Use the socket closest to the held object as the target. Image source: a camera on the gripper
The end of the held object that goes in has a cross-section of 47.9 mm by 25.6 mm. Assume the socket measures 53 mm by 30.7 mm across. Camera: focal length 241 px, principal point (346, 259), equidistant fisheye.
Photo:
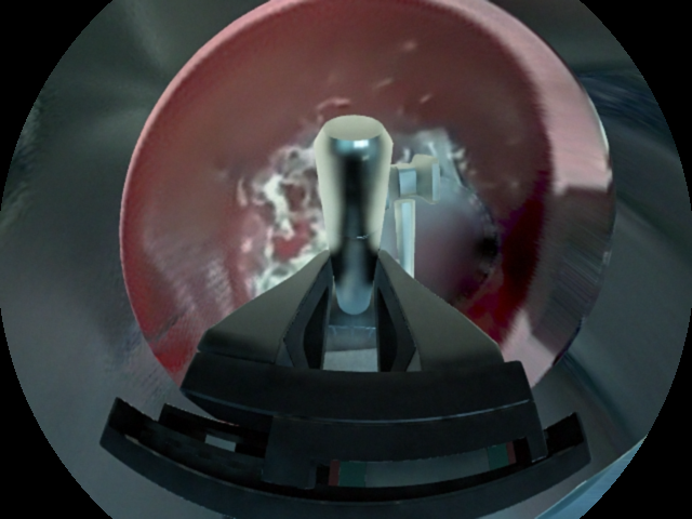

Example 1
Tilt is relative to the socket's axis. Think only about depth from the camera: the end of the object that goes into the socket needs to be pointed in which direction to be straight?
Toward the camera
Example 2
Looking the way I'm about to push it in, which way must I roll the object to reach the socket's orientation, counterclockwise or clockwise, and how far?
Counterclockwise, 9°.
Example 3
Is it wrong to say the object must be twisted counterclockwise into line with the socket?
No
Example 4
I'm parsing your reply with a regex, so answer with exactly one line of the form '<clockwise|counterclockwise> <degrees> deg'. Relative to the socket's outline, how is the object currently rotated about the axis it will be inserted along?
clockwise 9 deg
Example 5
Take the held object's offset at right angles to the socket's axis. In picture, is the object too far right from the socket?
No
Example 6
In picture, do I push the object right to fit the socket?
Yes
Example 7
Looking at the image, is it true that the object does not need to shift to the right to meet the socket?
No
